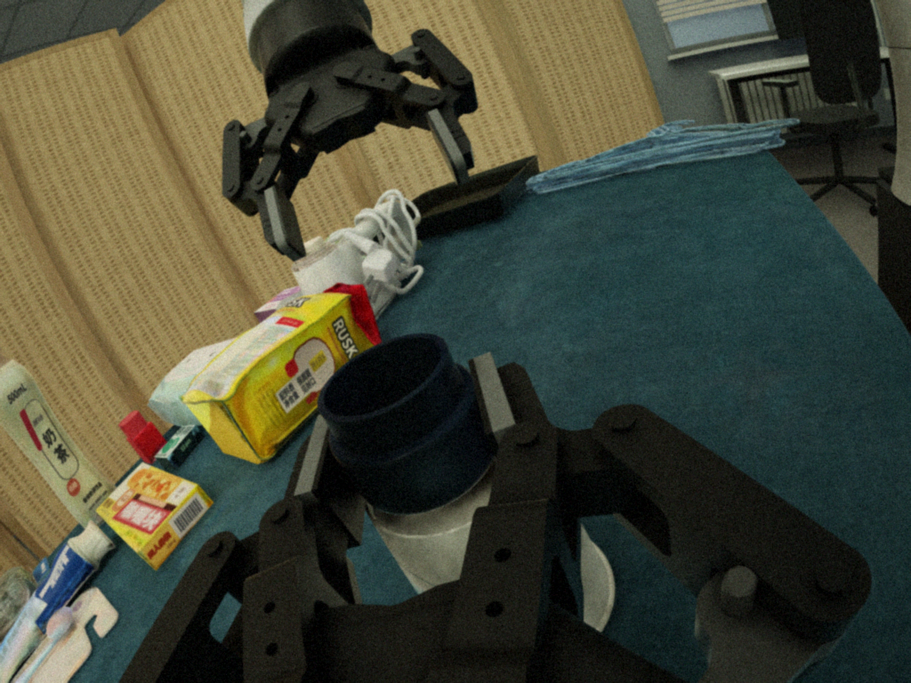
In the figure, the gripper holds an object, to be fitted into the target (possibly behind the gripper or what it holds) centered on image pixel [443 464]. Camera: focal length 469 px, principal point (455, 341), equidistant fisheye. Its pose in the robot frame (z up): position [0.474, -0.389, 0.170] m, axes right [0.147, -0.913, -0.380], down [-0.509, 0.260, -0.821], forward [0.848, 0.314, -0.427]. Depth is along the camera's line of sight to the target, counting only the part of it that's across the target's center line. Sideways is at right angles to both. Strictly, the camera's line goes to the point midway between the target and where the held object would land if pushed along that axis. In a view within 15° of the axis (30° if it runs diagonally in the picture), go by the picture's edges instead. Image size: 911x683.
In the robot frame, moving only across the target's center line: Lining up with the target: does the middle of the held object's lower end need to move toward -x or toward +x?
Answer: +x
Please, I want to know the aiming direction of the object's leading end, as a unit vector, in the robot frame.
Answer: [0.01, 0.03, -1.00]
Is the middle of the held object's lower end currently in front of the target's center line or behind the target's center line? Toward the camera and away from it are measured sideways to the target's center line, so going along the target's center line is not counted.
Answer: in front
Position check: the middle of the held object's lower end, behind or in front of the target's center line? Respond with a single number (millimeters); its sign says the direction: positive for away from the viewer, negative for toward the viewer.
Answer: -3
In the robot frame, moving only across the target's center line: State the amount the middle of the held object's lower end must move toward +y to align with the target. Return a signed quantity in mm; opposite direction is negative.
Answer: -1
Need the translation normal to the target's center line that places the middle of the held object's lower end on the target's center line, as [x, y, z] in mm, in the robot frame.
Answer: [3.9, -1.4, 0.0]
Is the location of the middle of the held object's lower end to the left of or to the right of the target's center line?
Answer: left
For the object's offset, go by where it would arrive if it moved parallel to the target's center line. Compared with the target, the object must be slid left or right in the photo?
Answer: Right
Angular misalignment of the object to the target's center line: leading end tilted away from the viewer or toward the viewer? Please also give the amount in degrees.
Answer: away, 1°
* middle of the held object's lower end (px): (428, 460)
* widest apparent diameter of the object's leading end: 146 px
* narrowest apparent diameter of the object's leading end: 90 px
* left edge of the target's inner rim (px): (367, 507)
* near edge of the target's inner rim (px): (477, 518)
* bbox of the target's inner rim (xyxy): [367, 407, 528, 536]
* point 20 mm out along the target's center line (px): (414, 413)
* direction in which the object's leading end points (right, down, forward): [0.36, 0.82, 0.44]
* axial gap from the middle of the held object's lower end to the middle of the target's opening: 6 mm
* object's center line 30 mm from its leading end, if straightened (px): (379, 376)
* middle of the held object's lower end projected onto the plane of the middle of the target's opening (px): (437, 474)
